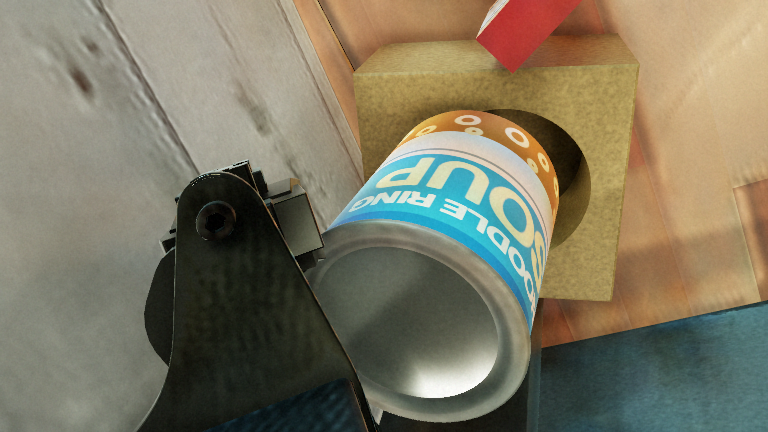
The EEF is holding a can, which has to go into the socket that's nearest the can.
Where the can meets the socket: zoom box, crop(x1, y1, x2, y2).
crop(260, 22, 670, 432)
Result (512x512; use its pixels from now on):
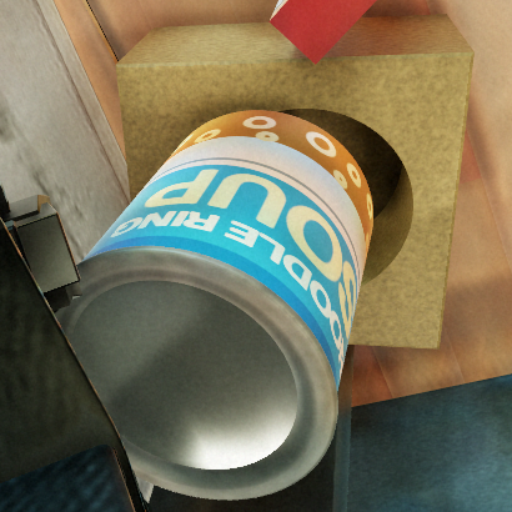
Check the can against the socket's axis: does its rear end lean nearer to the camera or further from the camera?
further
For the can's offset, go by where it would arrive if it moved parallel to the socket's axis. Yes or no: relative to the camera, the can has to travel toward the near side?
No
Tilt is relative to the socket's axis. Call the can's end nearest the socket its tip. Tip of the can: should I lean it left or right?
Left.
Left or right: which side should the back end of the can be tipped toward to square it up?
Right
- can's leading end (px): (262, 211)
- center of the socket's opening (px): (302, 210)
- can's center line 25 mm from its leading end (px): (242, 253)
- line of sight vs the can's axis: 30.1 degrees
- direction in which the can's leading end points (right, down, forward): [0.35, -0.49, 0.80]
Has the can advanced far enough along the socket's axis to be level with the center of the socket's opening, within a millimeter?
no
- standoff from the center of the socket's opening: 10 mm
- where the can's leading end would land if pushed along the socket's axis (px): (265, 197)
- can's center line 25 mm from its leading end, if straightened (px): (255, 251)
